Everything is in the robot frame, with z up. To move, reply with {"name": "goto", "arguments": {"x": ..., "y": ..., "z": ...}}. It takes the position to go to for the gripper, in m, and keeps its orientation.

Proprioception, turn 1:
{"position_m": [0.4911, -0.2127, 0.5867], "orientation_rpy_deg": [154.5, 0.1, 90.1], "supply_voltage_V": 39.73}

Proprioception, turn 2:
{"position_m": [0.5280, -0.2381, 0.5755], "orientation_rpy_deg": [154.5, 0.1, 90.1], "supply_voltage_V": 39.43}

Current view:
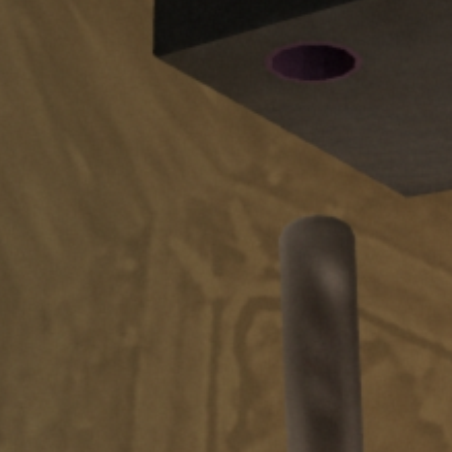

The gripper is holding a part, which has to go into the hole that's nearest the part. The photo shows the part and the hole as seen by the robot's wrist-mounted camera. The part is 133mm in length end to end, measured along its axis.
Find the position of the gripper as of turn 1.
[0.4911, -0.2127, 0.5867]

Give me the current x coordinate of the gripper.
0.5280 m
